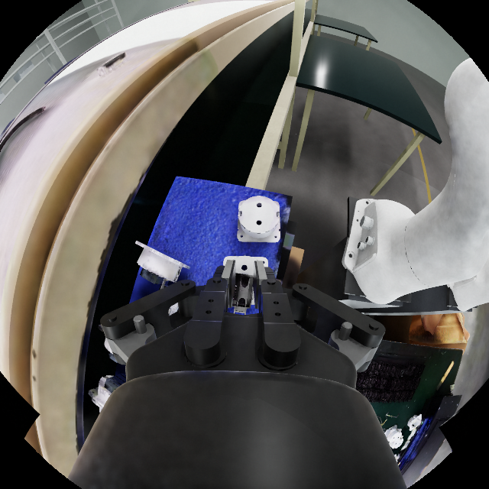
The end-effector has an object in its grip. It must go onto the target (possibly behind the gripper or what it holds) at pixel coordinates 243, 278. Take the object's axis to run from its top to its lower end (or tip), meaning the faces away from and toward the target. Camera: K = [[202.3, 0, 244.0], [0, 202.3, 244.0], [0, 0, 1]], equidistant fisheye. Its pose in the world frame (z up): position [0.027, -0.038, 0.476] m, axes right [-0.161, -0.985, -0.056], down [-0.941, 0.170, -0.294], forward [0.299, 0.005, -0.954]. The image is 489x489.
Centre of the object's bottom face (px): (242, 291)
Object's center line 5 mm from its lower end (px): (242, 293)
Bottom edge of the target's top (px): (243, 301)
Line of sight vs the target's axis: 8°
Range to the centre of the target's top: 18.2 cm
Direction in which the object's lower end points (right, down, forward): [0.01, -0.03, 1.00]
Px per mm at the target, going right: 1.1
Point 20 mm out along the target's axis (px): (242, 274)

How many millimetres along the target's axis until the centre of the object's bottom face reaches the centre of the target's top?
Unclear when looking along the axis: roughly 0 to 12 mm. A look from the side would help.
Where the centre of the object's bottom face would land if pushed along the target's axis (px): (242, 292)

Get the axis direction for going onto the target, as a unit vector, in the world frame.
[0.00, 0.00, -1.00]

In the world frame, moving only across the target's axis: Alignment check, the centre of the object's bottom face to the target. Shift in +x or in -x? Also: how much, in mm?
12.3 mm +x

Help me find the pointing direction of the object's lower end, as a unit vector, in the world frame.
[0.33, -0.01, -0.95]

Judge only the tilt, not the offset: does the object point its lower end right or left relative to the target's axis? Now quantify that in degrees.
Unclear from this view: somewhere between 20° left and 9° right. A closer look or another angle would help.

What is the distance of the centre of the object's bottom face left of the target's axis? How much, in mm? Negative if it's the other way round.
1.1

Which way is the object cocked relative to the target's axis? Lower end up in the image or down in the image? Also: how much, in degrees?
Can't tell exactly from this view: probably between 26° up and 4° down. I'd look again from closer, or from another side.

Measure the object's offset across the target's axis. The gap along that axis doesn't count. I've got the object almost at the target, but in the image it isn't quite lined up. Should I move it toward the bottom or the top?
top

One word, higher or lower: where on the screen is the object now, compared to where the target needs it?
lower
